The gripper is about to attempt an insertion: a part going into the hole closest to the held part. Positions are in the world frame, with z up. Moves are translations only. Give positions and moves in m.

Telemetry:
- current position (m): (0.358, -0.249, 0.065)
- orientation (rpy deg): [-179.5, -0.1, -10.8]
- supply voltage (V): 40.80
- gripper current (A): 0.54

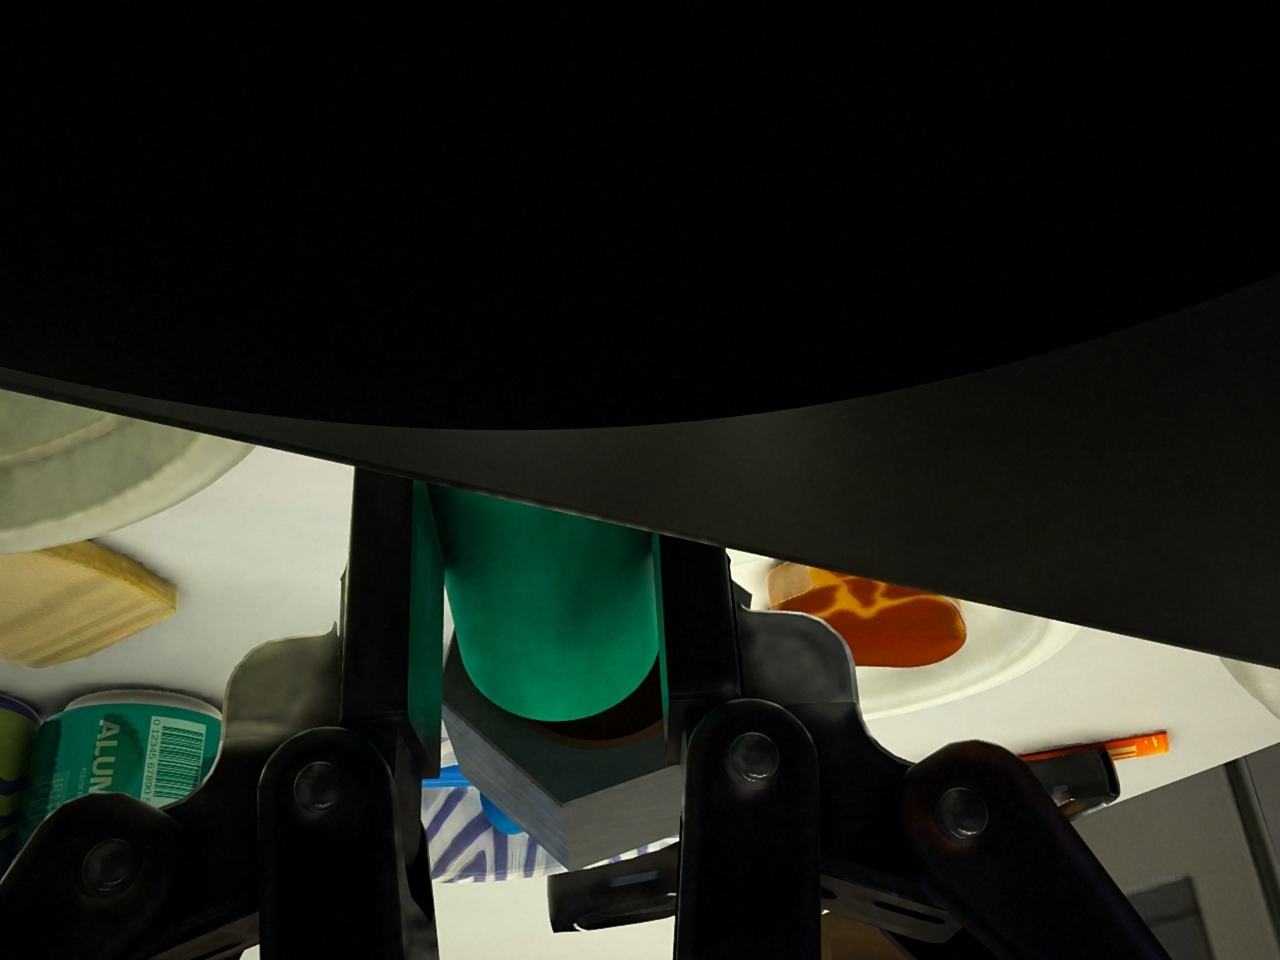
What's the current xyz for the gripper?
(0.358, -0.249, 0.065)
